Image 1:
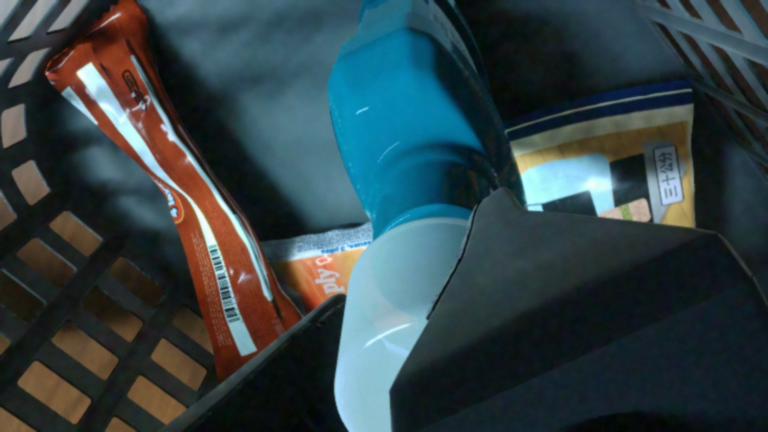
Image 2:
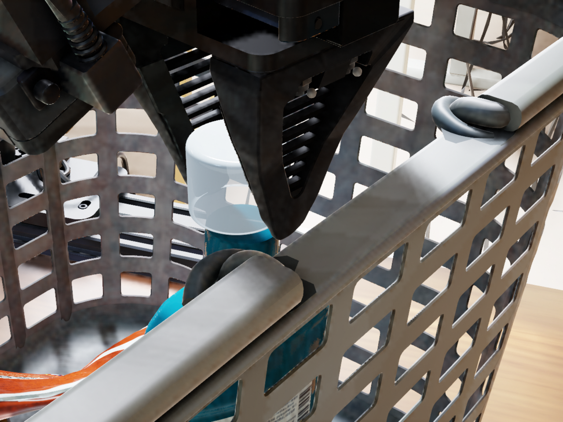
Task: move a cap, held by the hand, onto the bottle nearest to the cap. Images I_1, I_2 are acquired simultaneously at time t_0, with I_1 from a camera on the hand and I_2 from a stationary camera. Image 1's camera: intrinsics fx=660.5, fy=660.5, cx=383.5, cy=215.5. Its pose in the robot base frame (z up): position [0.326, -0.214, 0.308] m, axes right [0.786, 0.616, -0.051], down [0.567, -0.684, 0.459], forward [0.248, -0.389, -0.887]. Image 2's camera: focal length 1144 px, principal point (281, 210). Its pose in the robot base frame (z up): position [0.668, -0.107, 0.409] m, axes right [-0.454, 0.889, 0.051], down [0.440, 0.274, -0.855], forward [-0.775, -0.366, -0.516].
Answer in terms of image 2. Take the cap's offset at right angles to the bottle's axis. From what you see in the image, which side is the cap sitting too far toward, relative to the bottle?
The left
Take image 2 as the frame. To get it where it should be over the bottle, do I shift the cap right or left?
right
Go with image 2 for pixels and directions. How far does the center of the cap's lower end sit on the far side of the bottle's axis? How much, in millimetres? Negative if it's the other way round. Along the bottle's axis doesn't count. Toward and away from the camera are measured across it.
-0.4
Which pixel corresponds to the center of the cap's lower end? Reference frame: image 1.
(438, 293)
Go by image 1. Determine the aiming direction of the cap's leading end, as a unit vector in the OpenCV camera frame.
[0.03, -0.50, 0.87]
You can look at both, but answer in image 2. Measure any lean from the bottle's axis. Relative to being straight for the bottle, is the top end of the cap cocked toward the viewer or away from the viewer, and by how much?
Toward the viewer, 1.8°
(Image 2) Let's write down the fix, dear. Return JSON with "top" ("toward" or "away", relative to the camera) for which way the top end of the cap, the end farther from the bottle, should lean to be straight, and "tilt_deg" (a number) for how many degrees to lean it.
{"top": "away", "tilt_deg": 1.8}
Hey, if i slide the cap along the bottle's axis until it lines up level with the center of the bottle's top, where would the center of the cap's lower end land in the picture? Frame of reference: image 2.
(236, 221)
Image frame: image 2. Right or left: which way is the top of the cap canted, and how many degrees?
Left, 2.3 degrees
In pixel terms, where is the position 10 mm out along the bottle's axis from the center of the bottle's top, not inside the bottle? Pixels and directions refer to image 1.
(440, 298)
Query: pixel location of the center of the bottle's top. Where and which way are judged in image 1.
(438, 268)
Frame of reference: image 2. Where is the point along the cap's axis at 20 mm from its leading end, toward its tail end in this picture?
(236, 158)
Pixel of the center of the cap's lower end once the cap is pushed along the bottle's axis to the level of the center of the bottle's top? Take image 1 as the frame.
(438, 278)
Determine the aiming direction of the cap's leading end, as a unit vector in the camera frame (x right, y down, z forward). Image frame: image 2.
[-0.01, 0.84, 0.54]
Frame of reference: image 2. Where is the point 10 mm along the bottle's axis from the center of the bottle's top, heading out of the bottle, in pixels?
(244, 196)
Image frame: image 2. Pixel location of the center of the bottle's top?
(243, 221)
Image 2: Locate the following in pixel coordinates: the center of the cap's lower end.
(237, 209)
